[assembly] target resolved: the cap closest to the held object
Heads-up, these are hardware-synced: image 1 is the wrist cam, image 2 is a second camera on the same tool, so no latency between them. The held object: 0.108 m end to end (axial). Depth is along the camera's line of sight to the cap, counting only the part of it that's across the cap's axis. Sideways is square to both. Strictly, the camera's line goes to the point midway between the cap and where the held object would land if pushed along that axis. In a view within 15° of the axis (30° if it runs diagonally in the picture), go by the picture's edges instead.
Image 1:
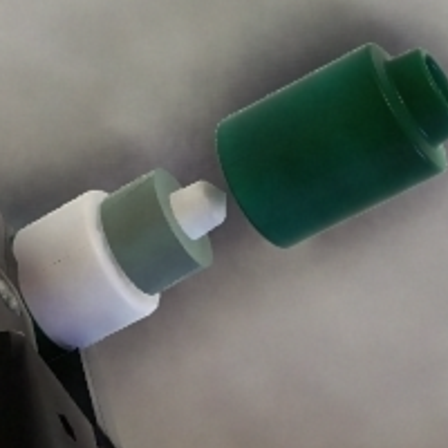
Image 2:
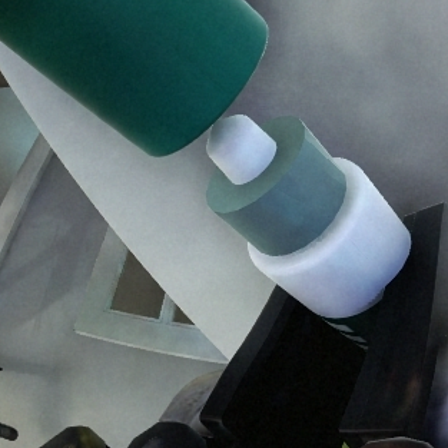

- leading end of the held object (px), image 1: (226, 193)
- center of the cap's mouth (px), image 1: (254, 183)
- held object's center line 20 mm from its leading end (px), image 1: (101, 260)
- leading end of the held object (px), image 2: (213, 121)
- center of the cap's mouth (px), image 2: (204, 85)
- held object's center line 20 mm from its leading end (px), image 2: (317, 227)
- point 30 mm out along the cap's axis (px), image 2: (358, 218)
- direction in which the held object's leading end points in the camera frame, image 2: [-0.62, -0.65, -0.45]
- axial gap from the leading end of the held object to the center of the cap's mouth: 3 mm
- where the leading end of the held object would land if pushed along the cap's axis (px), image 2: (191, 103)
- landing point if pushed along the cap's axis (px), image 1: (247, 182)

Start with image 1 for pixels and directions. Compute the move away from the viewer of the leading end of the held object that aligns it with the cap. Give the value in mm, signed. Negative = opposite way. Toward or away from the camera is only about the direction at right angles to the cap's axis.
2

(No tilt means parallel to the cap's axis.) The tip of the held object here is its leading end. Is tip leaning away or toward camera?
away

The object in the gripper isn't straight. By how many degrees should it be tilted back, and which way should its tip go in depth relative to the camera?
7°, tip toward the camera
